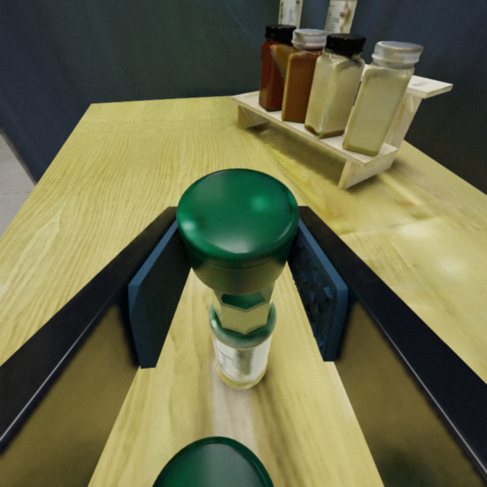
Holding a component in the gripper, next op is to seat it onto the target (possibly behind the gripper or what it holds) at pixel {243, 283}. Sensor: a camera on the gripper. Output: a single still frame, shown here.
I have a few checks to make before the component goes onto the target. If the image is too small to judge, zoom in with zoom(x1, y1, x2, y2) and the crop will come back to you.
zoom(120, 150, 370, 400)
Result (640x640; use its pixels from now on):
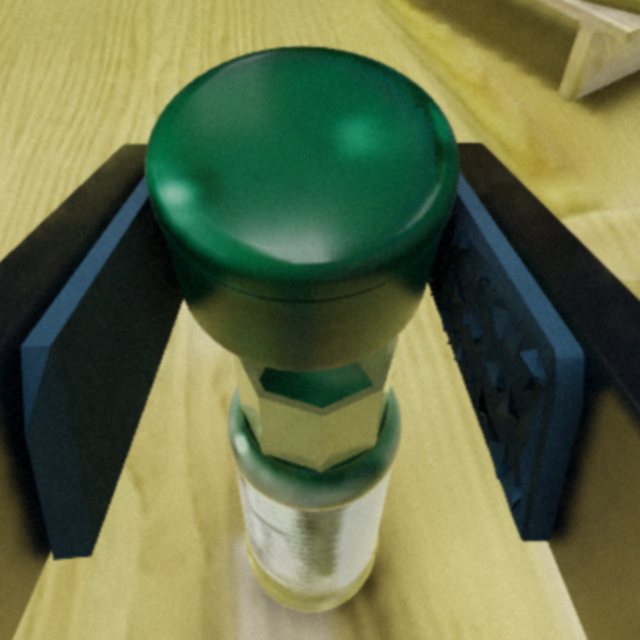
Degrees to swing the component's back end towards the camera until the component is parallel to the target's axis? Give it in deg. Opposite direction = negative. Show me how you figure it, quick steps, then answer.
If it were straight, the component would be seen about 43° from end-on
It's seen about 34° from end-on
Its back end leans 43 - 34 = 9° towards the camera, so its bottom points away from the camera
Answer: -9
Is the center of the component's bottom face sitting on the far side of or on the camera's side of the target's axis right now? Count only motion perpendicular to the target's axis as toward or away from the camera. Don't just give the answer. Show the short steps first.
Bottom at (303, 257), target at (317, 340)
Gap along the axis ≈ 27.1 mm
Pushed straight on, it lands at (304, 367)
Its miss has a component of 26.5 px towards the camera
Scale that way ≈ 4.88 px/mm
Offset = 26.5 / 4.88 = 5.4 mm
Answer: camera's side
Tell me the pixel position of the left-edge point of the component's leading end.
(179, 256)
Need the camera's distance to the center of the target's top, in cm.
11.5 cm
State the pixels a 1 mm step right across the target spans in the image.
5.7
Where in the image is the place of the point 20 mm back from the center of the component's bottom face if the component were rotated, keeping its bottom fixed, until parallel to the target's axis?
(303, 141)
